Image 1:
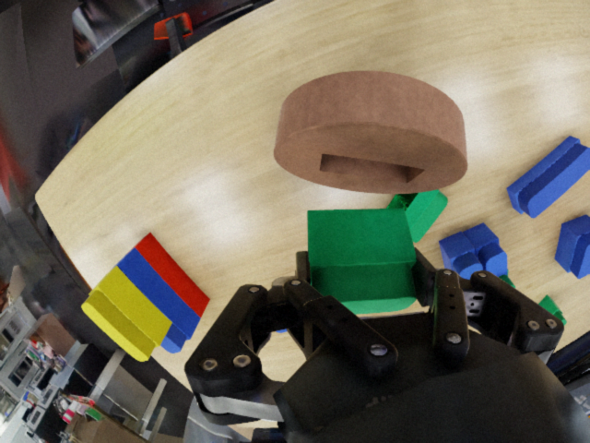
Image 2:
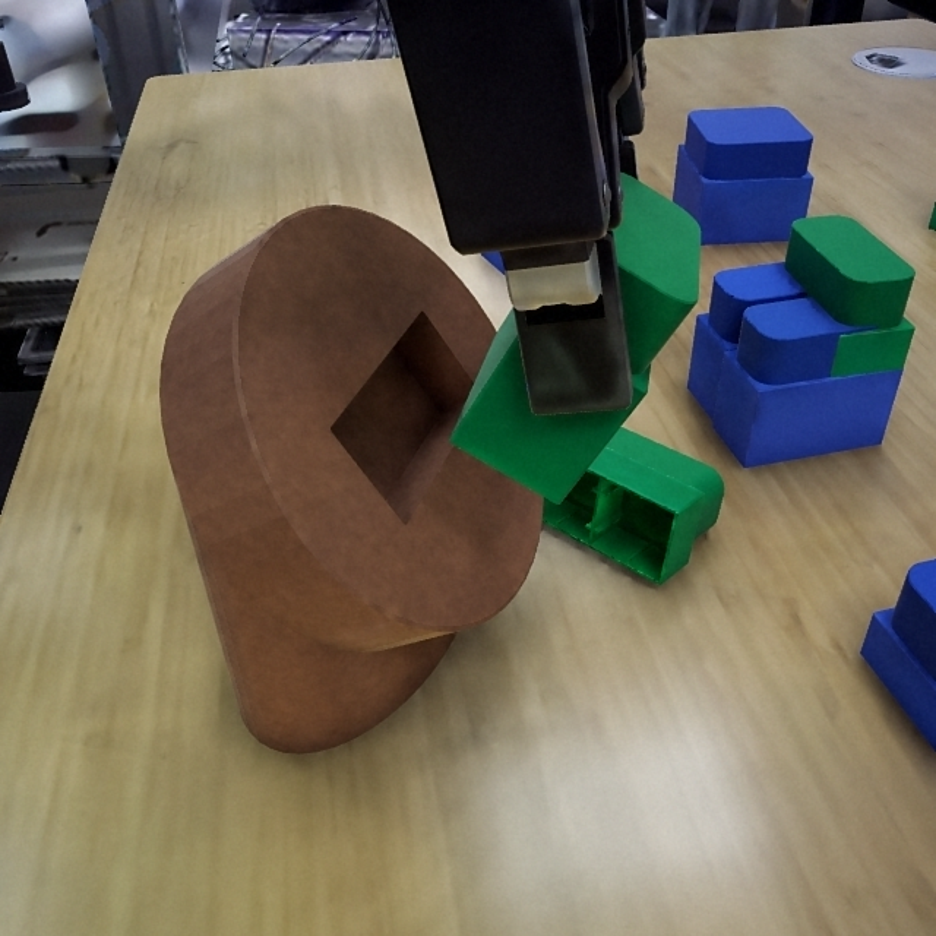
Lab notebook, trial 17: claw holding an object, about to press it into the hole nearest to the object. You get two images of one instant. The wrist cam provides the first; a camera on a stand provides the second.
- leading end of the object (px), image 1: (354, 222)
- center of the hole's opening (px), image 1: (370, 169)
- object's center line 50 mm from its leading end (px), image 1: (363, 294)
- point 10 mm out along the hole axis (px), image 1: (369, 184)
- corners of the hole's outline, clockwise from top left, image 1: (322, 153), (425, 169), (407, 183), (319, 170)
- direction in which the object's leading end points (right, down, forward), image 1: [0.00, -0.83, 0.56]
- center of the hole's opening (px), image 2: (414, 410)
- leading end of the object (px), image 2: (525, 410)
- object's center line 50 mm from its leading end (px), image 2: (630, 259)
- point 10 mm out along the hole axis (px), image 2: (440, 399)
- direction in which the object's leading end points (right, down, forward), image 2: [-0.46, 0.68, 0.57]
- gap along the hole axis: 34.9 mm
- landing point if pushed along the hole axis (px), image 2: (428, 450)
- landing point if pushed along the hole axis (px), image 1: (358, 173)
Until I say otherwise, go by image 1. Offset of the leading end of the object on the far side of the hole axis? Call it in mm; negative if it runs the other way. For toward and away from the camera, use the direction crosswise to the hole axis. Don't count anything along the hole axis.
9.3
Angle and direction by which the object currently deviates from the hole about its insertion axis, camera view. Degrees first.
2.1° counterclockwise
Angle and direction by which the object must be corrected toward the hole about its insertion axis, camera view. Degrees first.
2.1° clockwise
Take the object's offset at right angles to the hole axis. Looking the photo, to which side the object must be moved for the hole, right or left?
Right
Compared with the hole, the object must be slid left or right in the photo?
Right
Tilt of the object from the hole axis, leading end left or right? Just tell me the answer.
left
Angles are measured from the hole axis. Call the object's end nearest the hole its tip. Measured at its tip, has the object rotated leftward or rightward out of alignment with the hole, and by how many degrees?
Leftward, 12.2°
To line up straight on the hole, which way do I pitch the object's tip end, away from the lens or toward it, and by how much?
Toward the lens, 25.9°
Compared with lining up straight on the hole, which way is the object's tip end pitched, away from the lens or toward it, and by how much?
Away from the lens, 25.9°
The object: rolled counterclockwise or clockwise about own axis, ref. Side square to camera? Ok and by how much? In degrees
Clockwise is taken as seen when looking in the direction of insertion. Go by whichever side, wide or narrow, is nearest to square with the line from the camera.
clockwise, 12.3°
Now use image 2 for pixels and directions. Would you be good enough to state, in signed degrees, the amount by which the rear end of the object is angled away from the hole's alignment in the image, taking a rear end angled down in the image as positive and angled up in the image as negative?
-28.3°
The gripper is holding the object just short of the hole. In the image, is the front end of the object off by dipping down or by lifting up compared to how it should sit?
down
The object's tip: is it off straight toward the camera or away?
Away, by 3.2°.
